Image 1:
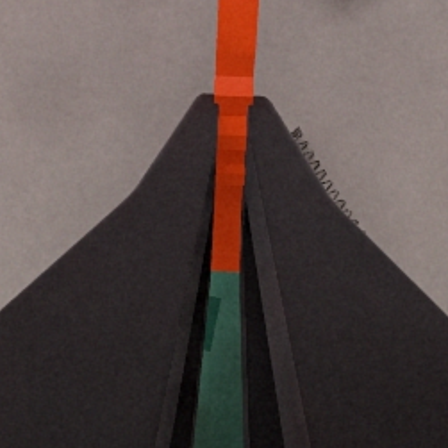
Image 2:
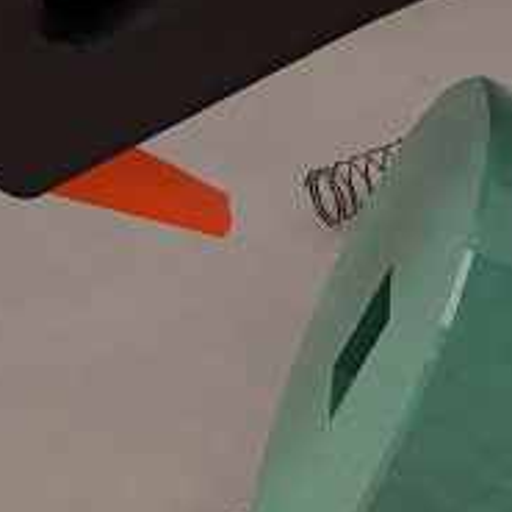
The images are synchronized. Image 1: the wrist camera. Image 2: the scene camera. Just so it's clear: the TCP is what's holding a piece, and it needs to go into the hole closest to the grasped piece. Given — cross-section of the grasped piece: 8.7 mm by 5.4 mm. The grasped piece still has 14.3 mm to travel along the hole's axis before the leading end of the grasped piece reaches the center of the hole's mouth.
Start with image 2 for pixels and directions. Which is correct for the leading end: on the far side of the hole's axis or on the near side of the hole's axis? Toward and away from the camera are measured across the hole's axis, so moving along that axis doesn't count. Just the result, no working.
Far side
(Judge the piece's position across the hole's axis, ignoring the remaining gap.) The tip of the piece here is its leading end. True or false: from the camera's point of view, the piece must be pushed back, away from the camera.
False
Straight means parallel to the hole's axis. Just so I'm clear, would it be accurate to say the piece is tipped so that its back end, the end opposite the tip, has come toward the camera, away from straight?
Yes
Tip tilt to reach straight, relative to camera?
8° toward the camera.
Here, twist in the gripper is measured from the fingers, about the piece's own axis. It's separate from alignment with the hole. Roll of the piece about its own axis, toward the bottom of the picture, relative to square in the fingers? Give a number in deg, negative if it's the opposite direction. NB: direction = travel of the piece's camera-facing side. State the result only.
-1
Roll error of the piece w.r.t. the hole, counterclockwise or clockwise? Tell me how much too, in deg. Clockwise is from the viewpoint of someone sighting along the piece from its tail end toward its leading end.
Counterclockwise, 8 degrees
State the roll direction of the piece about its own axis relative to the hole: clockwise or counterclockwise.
Counterclockwise
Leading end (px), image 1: [223, 266]
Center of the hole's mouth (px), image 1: [191, 318]
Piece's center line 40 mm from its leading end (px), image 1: [236, 46]
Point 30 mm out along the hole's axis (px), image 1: [215, 161]
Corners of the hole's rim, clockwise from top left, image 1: [174, 287], [221, 298], [210, 351], [159, 339]
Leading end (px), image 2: [224, 218]
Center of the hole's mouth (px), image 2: [360, 343]
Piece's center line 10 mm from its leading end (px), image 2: [120, 164]
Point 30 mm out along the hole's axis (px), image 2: [28, 203]
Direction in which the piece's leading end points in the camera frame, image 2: [0.87, 0.45, 0.22]
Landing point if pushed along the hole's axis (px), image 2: [380, 284]
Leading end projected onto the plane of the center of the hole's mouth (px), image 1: [211, 340]
